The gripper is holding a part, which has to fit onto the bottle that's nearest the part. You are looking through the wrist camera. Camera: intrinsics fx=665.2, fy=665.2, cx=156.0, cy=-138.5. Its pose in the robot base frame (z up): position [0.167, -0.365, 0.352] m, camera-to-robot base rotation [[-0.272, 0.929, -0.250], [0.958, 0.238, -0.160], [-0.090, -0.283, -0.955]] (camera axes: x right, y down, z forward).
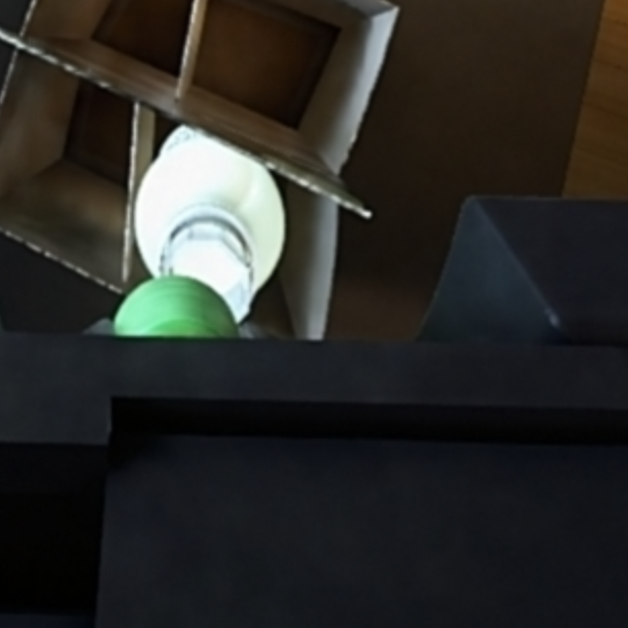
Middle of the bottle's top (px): (205, 288)
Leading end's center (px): (175, 344)
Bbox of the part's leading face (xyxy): [110, 274, 240, 417]
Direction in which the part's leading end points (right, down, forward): [-0.01, 0.16, 0.99]
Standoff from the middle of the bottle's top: 1.74 cm
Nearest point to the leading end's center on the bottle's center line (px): (203, 317)
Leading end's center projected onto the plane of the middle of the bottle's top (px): (180, 312)
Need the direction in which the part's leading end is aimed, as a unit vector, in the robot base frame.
[-0.09, -0.13, -0.99]
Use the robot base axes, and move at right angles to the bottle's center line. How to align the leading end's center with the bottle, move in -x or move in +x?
-x
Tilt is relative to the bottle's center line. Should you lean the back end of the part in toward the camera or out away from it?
toward
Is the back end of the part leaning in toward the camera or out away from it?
away
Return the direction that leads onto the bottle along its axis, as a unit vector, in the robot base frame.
[0.00, 0.00, -1.00]
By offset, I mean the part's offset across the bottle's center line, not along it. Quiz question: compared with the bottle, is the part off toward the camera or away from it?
Away from it
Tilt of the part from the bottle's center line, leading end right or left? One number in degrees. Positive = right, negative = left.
-7
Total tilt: 9°
